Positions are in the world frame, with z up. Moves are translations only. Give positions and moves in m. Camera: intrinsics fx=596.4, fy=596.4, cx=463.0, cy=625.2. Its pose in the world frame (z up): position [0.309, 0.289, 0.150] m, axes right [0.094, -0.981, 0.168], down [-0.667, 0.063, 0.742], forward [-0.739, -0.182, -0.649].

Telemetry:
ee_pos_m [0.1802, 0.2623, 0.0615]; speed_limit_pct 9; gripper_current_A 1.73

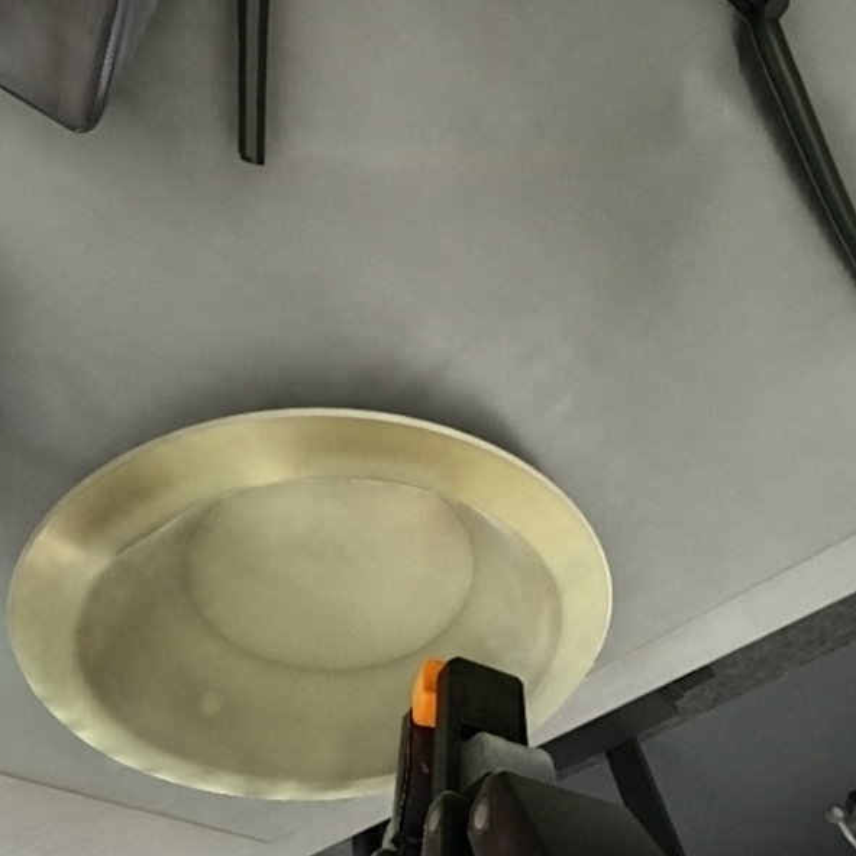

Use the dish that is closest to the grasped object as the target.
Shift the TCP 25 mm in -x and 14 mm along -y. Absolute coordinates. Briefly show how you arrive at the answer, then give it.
Now at [0.1802, 0.2623, 0.0615]
Move by [-0.0250, -0.0140, 0.0000]
x: 0.1802 - 0.0250 = 0.1552
y: 0.2623 - 0.0140 = 0.2483
z: 0.0615 + 0.0000 = 0.0615
Answer: [0.1552, 0.2483, 0.0615]
